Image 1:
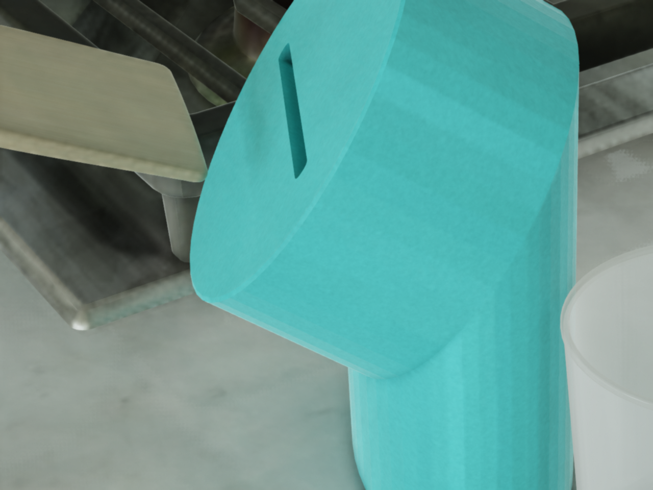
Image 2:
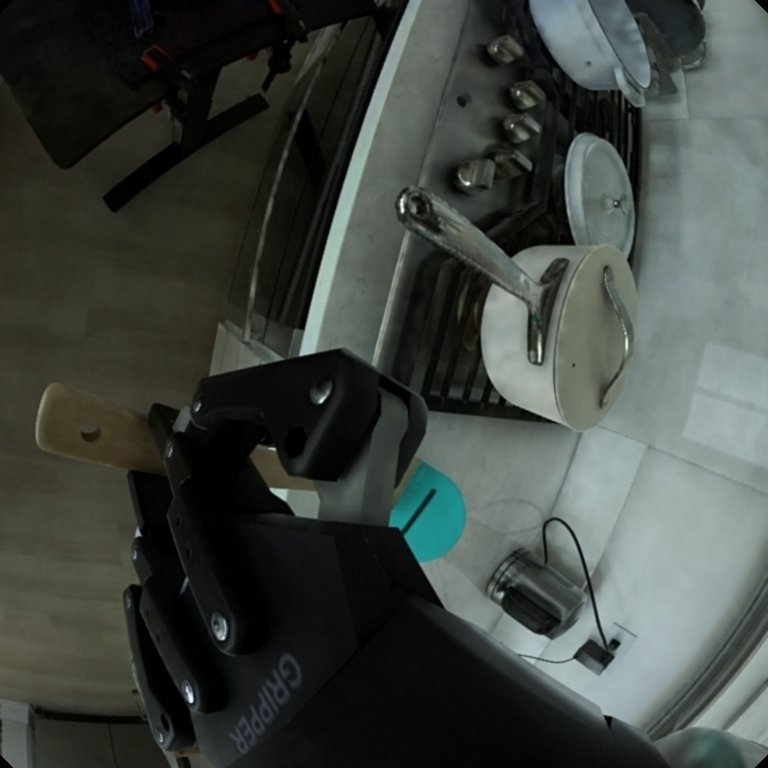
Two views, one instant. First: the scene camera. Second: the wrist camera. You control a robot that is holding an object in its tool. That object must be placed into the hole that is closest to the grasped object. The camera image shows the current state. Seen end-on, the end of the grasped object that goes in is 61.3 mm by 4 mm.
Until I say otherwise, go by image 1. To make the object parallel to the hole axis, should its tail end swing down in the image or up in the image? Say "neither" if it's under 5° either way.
Up
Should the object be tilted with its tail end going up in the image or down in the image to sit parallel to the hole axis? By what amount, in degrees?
Up, 15°
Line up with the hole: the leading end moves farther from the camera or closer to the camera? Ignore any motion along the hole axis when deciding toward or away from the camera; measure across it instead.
Closer
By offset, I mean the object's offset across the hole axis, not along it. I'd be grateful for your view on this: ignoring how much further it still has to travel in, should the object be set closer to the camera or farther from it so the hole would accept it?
closer
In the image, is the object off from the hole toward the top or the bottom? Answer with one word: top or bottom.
bottom
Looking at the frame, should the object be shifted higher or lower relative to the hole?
Higher
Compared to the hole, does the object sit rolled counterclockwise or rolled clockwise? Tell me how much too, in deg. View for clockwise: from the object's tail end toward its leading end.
Counterclockwise, 4°
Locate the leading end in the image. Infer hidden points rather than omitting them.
[191, 122]
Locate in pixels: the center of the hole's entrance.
[291, 106]
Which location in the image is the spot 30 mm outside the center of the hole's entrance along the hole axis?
[175, 47]
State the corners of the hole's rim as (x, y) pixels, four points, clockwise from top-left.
[288, 40], [307, 163], [295, 181], [278, 57]
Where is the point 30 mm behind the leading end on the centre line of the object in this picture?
[68, 98]
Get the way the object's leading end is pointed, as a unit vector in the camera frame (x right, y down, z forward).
[0.92, 0.17, 0.35]
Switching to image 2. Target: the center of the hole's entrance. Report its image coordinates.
[415, 515]
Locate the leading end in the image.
[406, 485]
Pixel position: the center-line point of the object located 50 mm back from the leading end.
[381, 483]
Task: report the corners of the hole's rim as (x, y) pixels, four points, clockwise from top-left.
[432, 487], [436, 490], [399, 541], [394, 538]
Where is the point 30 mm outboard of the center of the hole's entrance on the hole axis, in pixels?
[411, 516]
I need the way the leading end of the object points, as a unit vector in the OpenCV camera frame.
[0.46, 0.28, 0.84]
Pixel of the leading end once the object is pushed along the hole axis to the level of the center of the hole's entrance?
[408, 485]
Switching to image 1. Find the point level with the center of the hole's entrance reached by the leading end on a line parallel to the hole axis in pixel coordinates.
[238, 146]
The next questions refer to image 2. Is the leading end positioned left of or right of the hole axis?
Left
